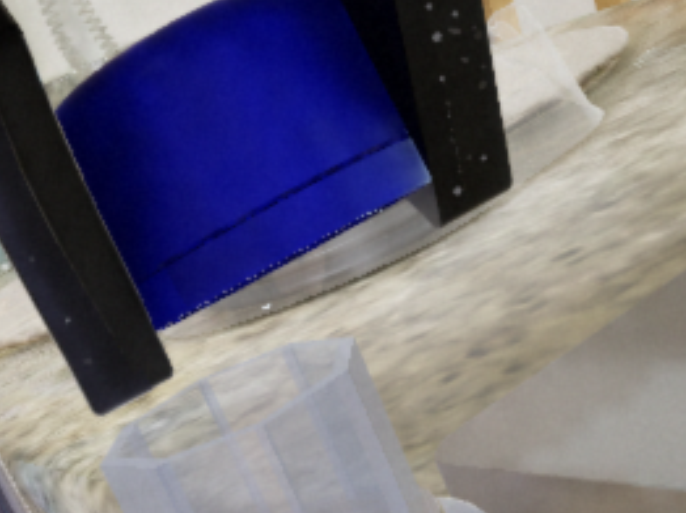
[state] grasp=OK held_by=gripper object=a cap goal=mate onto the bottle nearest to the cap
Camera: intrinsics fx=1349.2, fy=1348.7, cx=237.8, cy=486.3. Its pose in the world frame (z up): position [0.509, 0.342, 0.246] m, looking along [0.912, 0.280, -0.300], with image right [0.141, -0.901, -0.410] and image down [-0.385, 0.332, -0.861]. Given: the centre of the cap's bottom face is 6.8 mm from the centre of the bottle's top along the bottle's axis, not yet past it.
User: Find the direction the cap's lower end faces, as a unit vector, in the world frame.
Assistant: [-0.17, -0.11, -0.98]
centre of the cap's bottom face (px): (285, 261)
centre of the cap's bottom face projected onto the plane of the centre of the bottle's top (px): (315, 330)
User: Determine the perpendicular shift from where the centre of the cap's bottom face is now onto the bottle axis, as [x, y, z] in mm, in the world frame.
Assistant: [-12.0, 6.9, 0.0]
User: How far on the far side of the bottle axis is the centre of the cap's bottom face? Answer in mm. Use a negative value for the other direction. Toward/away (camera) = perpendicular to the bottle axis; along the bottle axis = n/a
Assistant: +10.1
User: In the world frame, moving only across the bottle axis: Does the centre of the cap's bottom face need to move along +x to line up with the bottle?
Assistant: no
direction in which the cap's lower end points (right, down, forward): [0.48, 0.87, 0.11]
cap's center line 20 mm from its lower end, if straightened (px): (191, 45)
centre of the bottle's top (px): (227, 400)
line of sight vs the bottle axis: 76°
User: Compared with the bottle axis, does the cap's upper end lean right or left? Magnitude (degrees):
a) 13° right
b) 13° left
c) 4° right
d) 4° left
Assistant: d
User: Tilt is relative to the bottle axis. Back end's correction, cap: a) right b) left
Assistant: a
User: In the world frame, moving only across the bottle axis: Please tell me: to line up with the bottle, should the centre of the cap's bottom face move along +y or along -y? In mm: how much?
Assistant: +y, 6.9 mm
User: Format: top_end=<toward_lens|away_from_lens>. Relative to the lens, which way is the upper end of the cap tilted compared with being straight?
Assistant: top_end=away_from_lens
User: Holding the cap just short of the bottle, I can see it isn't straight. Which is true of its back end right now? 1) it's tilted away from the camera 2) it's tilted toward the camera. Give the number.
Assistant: 1
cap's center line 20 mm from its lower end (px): (177, 57)
